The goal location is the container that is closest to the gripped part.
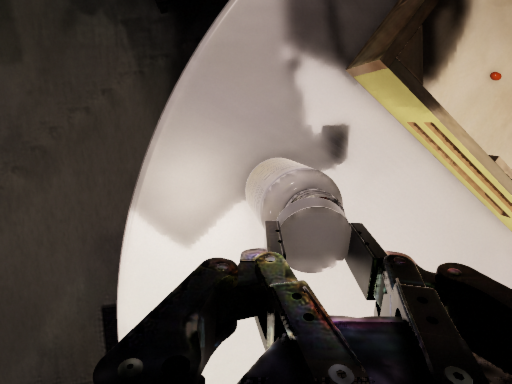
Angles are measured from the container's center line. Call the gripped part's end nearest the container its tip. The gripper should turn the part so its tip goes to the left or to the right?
So the tip goes to the left.
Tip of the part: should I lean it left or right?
Left.
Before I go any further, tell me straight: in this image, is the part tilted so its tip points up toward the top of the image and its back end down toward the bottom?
Yes
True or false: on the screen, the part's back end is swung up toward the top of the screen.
False
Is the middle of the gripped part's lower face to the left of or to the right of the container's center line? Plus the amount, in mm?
8.3 mm left
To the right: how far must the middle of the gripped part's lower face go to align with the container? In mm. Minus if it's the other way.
8.3
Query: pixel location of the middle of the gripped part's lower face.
(310,230)
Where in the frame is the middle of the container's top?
(317,223)
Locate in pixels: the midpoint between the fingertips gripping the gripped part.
(311,238)
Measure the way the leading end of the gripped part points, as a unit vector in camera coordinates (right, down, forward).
[-0.01, -0.39, 0.92]
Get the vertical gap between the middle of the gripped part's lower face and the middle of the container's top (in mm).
10.3
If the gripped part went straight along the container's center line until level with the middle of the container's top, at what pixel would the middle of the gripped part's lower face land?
(304,224)
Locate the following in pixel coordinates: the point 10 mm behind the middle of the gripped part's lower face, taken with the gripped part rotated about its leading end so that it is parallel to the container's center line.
(317,237)
